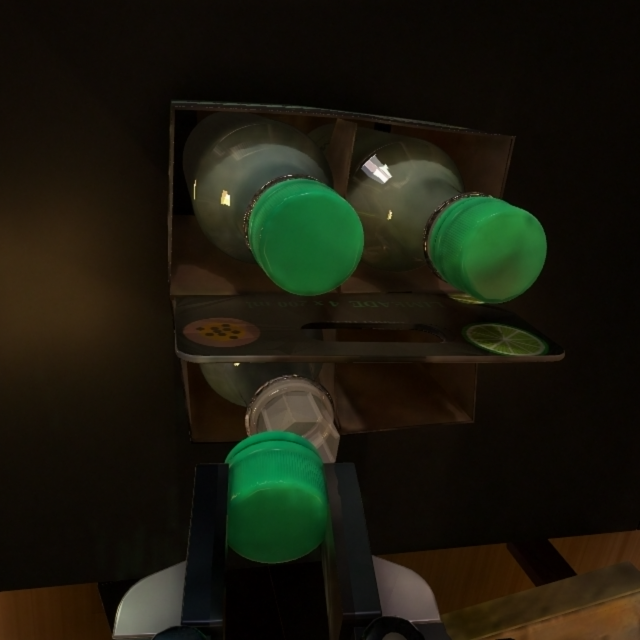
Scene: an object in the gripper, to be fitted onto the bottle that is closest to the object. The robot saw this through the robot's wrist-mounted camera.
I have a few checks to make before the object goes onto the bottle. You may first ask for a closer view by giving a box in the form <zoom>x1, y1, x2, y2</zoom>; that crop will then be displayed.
<zoom>180, 380, 400, 600</zoom>
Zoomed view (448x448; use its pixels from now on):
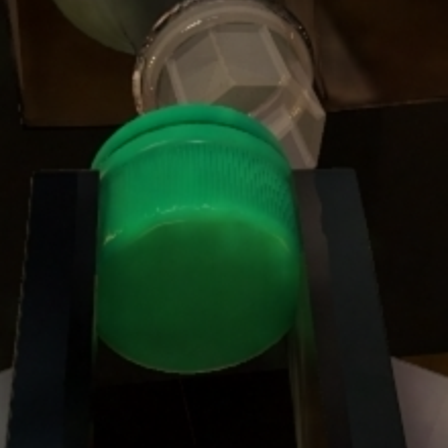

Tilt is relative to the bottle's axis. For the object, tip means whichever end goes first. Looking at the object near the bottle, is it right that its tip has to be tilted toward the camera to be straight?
No

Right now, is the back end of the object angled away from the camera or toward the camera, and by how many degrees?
Away from the camera, 3 degrees

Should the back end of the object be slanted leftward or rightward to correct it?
It should be slanted rightward.

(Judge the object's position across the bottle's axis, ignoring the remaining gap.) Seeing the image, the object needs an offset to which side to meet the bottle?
The right

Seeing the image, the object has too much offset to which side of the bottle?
The left

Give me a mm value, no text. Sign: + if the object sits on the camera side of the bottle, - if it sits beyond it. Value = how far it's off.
4

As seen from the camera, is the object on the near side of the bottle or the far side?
near

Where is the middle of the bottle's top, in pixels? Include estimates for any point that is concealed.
(250, 141)

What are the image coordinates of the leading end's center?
(190, 184)

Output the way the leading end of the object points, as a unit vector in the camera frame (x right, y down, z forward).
[-0.12, -0.45, 0.88]

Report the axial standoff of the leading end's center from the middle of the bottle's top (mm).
9

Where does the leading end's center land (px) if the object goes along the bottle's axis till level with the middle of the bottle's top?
(177, 143)

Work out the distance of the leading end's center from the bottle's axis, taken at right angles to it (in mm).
10
